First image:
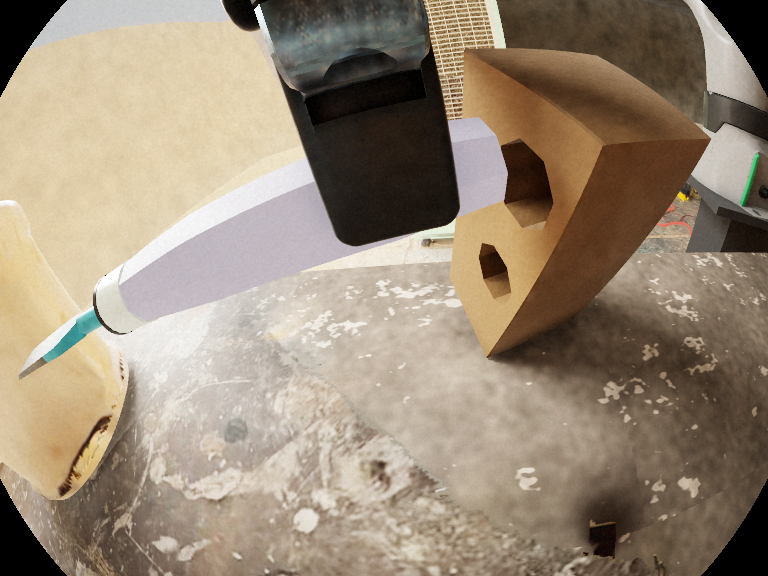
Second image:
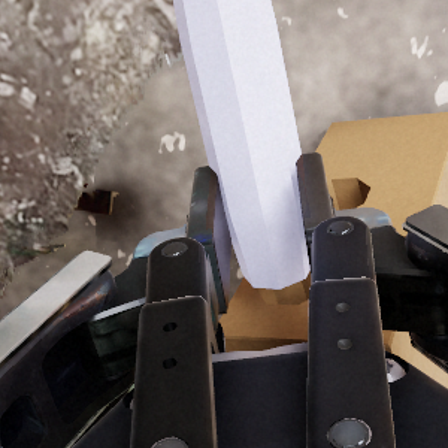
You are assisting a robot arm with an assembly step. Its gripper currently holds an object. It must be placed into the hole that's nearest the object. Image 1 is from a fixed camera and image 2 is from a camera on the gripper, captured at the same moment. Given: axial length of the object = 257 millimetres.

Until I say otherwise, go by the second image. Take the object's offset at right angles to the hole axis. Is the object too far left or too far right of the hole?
left

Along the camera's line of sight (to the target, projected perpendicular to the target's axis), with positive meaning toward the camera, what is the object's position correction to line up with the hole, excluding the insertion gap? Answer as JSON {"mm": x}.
{"mm": -8.9}

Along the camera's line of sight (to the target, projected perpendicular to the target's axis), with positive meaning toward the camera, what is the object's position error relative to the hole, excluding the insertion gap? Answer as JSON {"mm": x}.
{"mm": 8.9}

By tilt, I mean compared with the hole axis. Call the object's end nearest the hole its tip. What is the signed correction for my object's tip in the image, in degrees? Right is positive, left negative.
6°

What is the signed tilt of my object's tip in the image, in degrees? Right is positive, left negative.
-6°

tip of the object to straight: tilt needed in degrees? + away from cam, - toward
+2°

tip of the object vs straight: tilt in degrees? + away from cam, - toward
-2°
